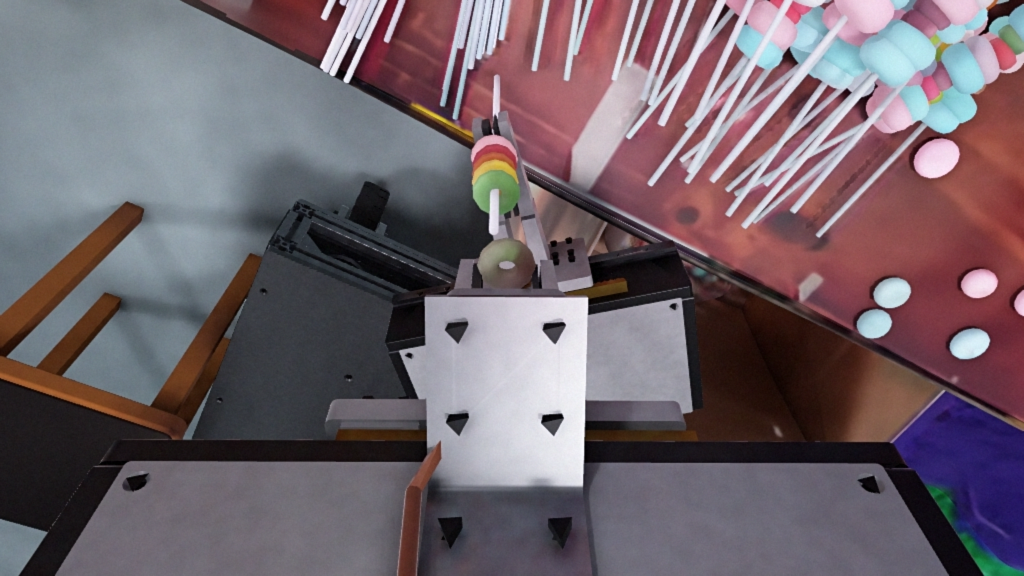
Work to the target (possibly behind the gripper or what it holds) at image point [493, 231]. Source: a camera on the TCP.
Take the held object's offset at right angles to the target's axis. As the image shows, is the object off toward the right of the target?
Yes
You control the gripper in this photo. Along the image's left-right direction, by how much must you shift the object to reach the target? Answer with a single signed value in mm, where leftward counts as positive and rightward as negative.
+4.6 mm
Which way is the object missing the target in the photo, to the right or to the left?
It's missing it to the right.
